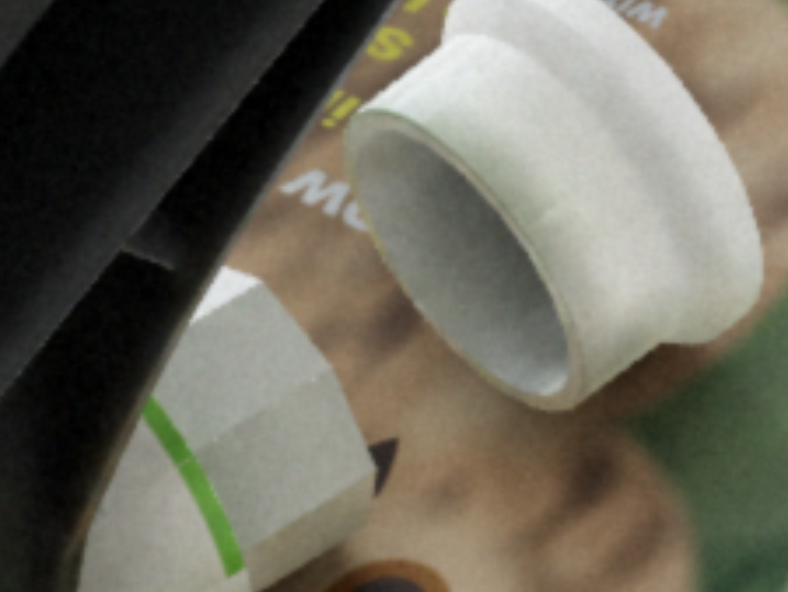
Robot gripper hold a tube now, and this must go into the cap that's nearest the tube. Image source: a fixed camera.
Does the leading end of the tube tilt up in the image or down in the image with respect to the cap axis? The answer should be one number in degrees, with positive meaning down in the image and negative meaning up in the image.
5.4
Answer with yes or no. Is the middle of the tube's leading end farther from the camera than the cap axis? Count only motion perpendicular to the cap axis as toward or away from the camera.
yes
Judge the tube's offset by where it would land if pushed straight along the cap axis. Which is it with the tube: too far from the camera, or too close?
Too far from the camera, 4.5 mm.
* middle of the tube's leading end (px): x=290, y=393
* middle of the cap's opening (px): x=461, y=262
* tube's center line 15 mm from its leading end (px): x=134, y=487
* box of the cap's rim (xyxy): [355, 129, 568, 395]
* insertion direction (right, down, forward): [0.74, -0.60, 0.31]
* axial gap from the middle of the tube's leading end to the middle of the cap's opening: 16.4 mm
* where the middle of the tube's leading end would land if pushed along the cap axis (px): x=445, y=275
